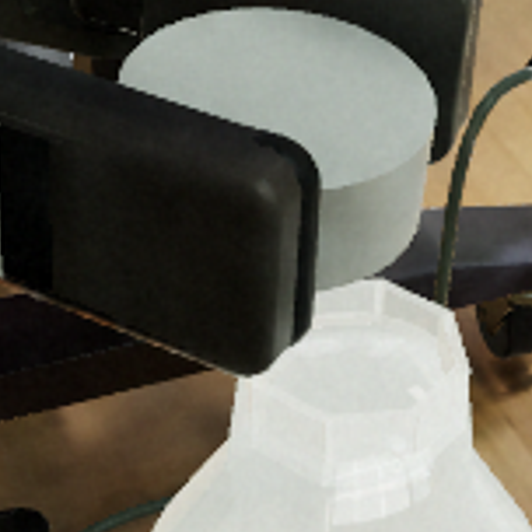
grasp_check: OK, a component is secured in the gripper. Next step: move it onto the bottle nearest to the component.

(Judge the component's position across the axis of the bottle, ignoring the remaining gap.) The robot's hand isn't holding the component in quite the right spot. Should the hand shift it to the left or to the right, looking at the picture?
It should shift it to the right.
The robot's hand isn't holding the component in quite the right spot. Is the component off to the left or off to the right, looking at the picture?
It's off to the left.
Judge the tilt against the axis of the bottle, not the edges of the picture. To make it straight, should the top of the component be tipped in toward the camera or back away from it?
It should be tipped 3.3 degrees back away from the camera.
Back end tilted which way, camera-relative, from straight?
Toward the camera.
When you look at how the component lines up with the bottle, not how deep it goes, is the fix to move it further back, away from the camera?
Yes
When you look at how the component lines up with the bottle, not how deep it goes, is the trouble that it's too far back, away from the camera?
No
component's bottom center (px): [270, 193]
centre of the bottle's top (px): [355, 347]
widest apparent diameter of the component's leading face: 303 px
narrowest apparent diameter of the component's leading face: 186 px
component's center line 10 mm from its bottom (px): [278, 110]
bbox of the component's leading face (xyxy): [116, 106, 419, 294]
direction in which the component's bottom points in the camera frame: [-0.13, 0.78, 0.61]
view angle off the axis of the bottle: 49.6 degrees
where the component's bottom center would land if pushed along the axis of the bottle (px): [269, 353]
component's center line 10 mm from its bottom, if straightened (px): [270, 106]
